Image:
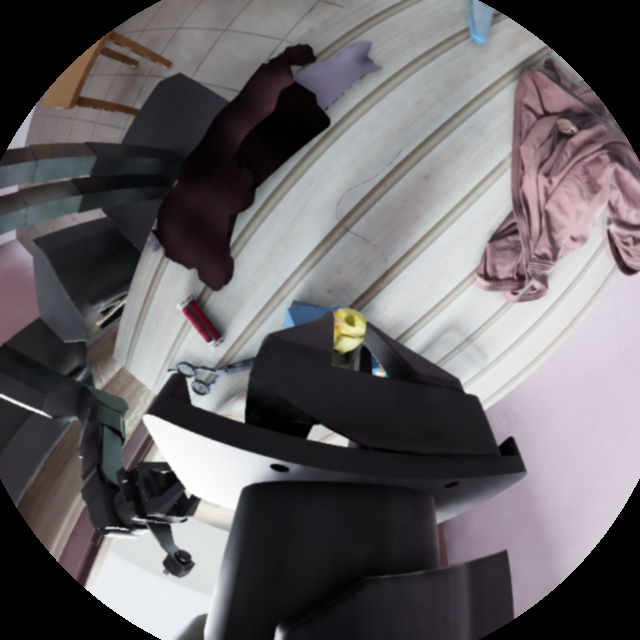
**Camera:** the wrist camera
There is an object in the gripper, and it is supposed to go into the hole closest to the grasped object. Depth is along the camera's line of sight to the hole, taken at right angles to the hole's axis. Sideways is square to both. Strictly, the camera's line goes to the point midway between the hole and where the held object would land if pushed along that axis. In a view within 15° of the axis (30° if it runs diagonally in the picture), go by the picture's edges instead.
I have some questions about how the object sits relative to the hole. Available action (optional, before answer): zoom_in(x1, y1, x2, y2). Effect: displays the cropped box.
zoom_in(270, 290, 370, 390)
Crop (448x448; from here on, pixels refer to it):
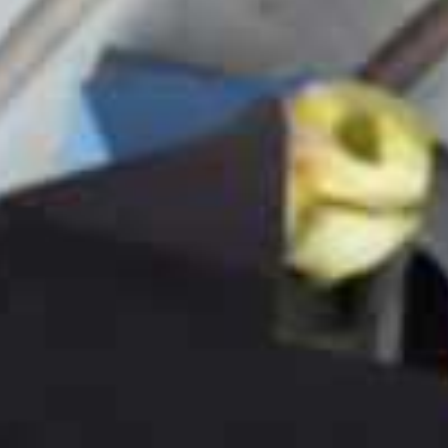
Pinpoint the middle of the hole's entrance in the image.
(293, 257)
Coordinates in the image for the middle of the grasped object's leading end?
(303, 248)
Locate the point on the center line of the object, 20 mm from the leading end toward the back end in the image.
(358, 153)
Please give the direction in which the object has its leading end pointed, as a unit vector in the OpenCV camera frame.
[-0.29, 0.66, 0.70]
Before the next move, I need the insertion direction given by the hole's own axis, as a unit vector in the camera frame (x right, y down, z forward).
[-0.30, 0.70, 0.65]
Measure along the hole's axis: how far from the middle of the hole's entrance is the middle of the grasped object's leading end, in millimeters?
2.7 mm
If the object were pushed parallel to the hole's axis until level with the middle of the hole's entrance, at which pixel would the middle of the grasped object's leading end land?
(296, 261)
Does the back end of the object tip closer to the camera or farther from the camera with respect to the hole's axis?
Closer
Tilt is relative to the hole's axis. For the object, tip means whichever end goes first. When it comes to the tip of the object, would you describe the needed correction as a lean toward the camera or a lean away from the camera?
Toward
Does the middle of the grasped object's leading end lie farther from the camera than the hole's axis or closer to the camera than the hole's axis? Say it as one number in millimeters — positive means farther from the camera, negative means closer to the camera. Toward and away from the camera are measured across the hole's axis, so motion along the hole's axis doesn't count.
-0.3
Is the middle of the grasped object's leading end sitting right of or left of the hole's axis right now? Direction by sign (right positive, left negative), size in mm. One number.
0.6
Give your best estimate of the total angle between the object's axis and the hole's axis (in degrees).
3°
